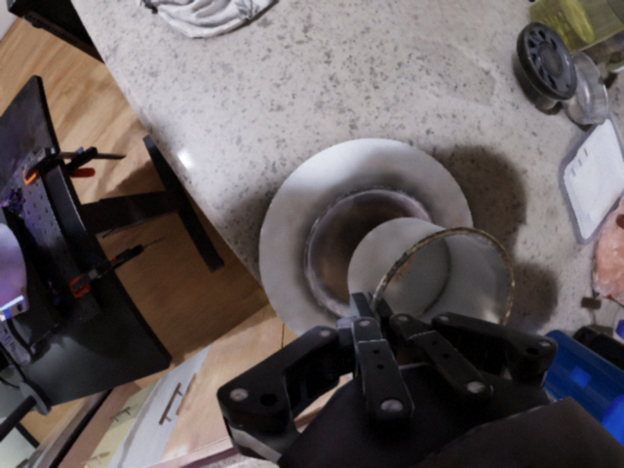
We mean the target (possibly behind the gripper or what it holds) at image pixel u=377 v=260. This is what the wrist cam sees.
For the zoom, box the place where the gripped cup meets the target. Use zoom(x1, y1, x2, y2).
zoom(250, 110, 510, 370)
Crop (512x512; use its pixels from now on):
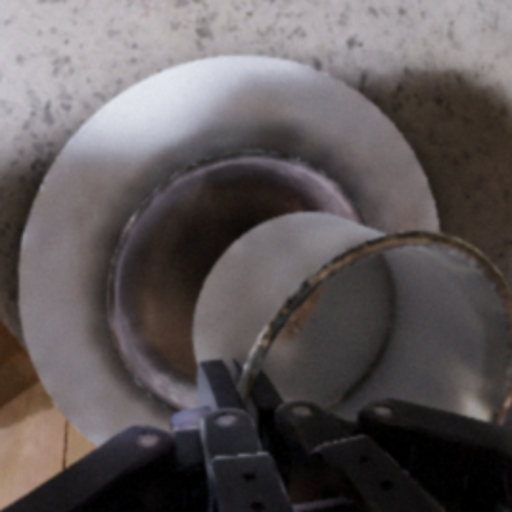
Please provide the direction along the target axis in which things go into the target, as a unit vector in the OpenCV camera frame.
[-0.06, -0.18, 0.98]
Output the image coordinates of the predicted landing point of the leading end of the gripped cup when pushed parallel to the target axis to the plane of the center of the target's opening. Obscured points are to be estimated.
(275, 301)
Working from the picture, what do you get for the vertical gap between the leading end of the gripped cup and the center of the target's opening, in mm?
32 mm
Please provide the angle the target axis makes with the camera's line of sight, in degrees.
23 degrees
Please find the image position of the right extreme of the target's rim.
(373, 292)
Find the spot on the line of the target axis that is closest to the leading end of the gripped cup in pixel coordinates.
(273, 317)
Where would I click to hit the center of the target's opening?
(251, 296)
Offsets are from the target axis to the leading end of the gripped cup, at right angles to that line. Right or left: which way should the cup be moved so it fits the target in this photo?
left
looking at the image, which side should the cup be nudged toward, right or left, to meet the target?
left
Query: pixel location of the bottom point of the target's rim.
(242, 421)
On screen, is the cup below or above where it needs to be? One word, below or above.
below
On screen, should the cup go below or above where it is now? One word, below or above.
above
